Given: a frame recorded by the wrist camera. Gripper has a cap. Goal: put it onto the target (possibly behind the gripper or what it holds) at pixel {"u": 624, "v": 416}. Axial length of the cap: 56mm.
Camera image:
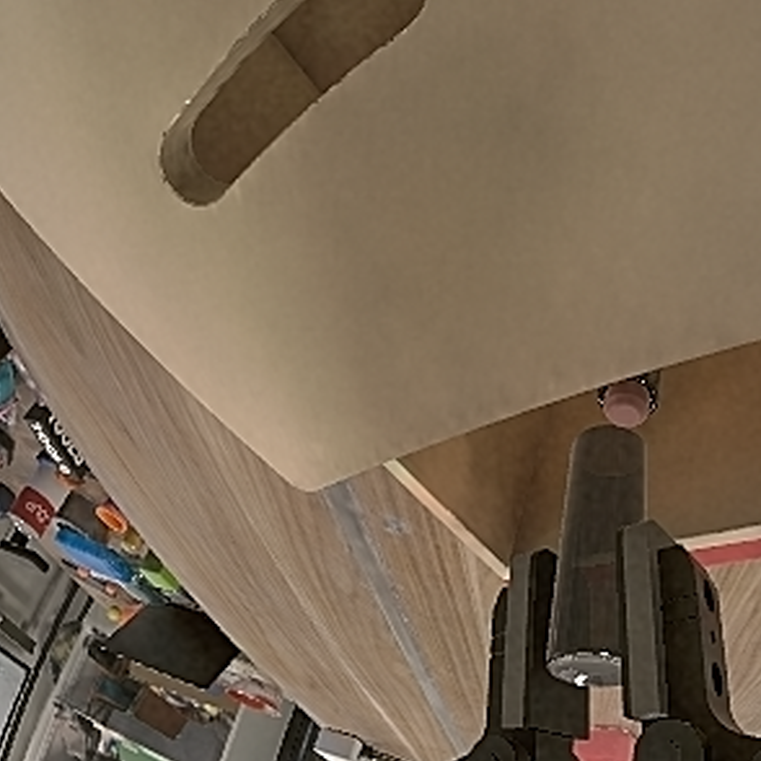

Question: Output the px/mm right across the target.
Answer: 4.0
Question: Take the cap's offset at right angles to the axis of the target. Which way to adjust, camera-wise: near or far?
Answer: Near.
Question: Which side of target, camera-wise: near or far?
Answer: Far.
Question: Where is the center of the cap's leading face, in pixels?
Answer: (609, 452)
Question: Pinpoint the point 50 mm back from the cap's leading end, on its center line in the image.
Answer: (595, 641)
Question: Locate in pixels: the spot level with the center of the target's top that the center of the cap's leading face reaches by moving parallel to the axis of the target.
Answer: (615, 425)
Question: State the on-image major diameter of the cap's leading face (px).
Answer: 77 px
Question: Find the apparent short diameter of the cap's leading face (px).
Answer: 52 px
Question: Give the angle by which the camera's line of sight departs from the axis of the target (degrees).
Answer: 42.8 degrees
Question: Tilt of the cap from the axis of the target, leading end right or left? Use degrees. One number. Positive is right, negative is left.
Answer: -4.7
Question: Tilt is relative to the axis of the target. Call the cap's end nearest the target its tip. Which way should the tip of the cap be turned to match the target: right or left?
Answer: Right
